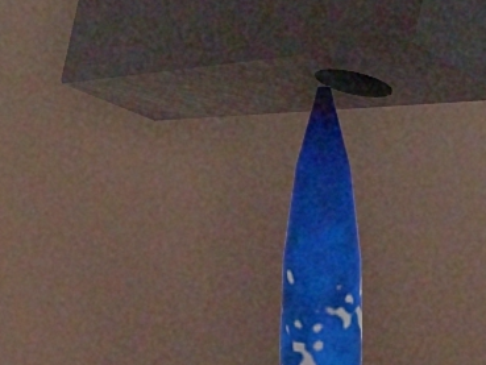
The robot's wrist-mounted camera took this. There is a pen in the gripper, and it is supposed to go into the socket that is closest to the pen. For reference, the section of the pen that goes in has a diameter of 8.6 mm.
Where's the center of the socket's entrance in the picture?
(353, 83)

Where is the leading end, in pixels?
(324, 85)

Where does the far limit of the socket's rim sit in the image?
(350, 94)

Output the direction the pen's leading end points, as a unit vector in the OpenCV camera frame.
[0.01, -0.97, -0.24]

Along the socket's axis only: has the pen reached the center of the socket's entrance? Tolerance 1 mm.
yes

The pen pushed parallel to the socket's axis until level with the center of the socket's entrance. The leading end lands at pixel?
(324, 81)

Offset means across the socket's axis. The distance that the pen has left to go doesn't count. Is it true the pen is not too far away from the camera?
No

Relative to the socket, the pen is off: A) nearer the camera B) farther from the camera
B

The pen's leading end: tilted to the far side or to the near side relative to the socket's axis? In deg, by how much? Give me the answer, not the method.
13° to the near side

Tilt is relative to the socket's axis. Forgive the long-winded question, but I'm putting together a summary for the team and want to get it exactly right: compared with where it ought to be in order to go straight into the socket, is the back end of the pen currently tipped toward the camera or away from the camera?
Away

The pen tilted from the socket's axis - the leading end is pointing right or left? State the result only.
left

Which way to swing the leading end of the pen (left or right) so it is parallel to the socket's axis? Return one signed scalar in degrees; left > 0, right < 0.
-12

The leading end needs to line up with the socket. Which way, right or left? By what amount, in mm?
4 mm right
